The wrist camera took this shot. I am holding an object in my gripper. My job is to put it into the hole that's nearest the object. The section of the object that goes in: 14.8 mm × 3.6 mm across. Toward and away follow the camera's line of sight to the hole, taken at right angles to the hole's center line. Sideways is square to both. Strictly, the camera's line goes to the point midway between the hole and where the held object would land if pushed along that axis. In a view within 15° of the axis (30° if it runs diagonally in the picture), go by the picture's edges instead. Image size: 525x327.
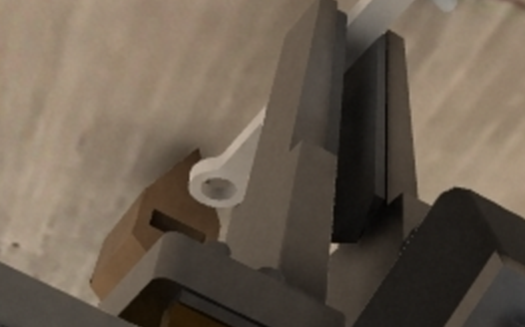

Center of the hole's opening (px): (178, 229)
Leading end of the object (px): (205, 197)
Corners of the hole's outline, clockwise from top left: (153, 208), (206, 234), (202, 251), (148, 225)
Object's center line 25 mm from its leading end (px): (253, 144)
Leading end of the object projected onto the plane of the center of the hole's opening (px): (171, 236)
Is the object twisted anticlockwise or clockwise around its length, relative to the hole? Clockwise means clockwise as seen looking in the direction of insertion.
Anticlockwise
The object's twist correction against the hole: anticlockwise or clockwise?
The twist correction is clockwise.
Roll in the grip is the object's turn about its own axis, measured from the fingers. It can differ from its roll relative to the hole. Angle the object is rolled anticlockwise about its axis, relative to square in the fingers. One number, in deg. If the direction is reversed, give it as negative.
6
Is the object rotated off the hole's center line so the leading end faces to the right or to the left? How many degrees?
Left, 1 degree
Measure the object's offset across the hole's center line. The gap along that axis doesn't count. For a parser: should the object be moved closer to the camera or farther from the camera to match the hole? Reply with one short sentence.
It should be moved farther from the camera.
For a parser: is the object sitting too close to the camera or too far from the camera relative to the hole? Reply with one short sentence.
It is too close to the camera.
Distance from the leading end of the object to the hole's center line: 2.9 mm
